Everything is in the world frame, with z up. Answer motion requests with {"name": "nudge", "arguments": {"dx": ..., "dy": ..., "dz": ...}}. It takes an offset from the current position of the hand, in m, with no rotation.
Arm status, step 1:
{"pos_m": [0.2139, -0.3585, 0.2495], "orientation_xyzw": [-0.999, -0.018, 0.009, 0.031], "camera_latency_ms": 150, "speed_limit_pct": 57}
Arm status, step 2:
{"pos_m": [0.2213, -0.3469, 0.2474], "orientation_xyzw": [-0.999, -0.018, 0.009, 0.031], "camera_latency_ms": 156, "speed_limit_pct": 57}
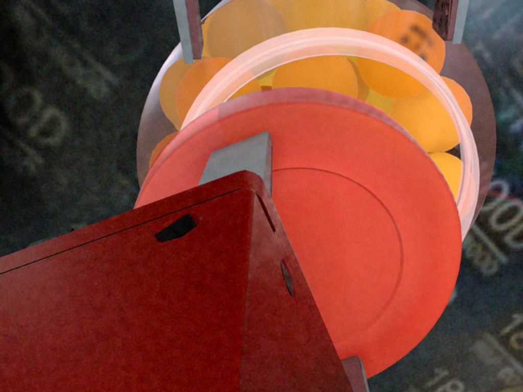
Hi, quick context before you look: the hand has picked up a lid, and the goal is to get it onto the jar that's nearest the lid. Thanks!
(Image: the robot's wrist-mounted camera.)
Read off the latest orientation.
[-0.999, -0.018, 0.009, 0.031]

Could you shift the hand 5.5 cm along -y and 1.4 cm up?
{"name": "nudge", "arguments": {"dx": 0.0000, "dy": -0.0550, "dz": 0.0140}}
